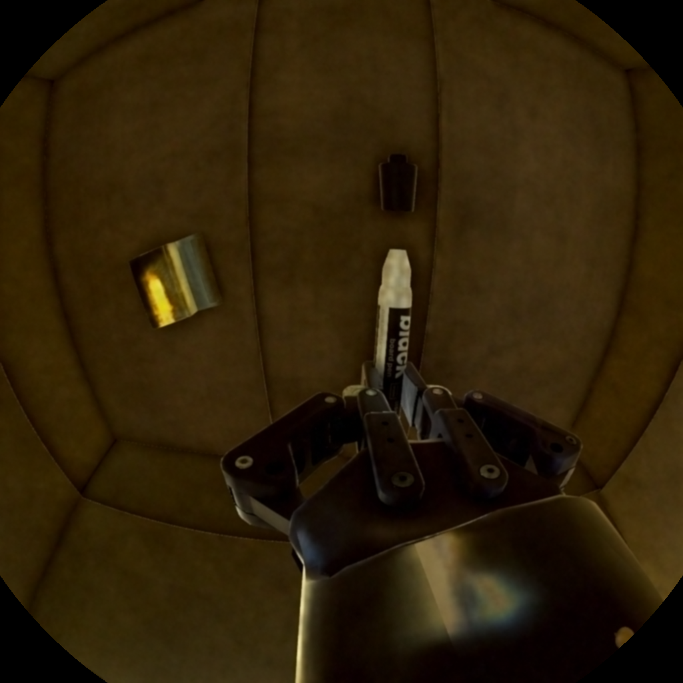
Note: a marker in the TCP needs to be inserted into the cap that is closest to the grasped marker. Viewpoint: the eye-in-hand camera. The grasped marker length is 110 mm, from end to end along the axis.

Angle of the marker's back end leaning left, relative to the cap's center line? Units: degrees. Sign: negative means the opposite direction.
0
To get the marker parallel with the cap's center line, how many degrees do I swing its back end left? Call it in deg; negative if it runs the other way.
0
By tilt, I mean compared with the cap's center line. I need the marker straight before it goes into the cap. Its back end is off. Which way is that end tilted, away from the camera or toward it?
Toward the camera.
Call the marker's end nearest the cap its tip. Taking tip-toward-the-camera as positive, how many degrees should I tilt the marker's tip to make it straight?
10 degrees
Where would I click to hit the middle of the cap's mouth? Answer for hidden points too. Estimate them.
(397, 210)
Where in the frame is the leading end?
(397, 249)
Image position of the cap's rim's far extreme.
(397, 210)
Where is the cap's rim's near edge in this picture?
(397, 210)
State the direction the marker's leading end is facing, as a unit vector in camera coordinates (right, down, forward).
[0.03, -0.96, -0.29]
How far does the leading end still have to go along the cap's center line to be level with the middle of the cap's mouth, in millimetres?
20.2 mm
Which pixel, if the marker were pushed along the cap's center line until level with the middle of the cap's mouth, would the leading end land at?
(399, 210)
